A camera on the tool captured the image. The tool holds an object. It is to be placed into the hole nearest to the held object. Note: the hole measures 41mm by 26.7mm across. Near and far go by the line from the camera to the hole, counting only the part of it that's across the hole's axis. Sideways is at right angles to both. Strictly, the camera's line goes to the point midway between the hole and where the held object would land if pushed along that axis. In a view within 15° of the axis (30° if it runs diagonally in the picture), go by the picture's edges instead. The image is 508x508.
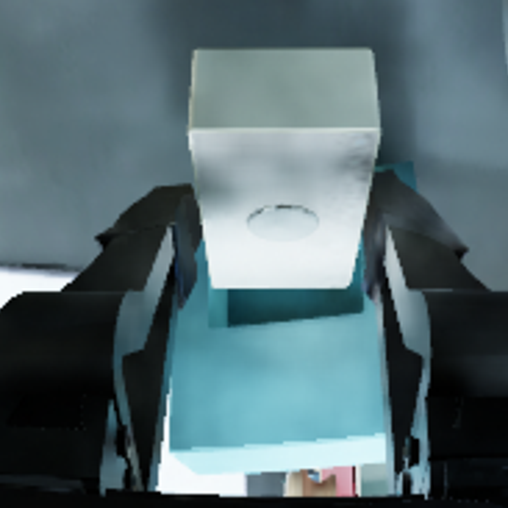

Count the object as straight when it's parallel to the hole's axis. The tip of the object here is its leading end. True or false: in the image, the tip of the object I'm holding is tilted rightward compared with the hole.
False
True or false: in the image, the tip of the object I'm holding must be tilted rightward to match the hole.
True
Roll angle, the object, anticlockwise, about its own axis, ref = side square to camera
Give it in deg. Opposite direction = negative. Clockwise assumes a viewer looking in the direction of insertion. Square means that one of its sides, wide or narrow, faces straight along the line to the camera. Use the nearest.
2
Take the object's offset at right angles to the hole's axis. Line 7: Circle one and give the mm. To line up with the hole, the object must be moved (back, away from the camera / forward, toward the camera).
Forward, toward the camera, 3.0 mm
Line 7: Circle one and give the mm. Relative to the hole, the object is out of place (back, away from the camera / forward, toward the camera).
Back, away from the camera, 3.0 mm
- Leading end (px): [280, 253]
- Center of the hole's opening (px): [283, 275]
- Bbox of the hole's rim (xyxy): [208, 222, 364, 329]
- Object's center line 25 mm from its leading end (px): [282, 204]
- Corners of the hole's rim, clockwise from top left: [209, 240], [356, 222], [364, 312], [208, 329]
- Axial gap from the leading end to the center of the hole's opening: 6.7 mm
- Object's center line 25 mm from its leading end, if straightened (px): [259, 205]
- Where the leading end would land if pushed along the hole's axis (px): [285, 264]
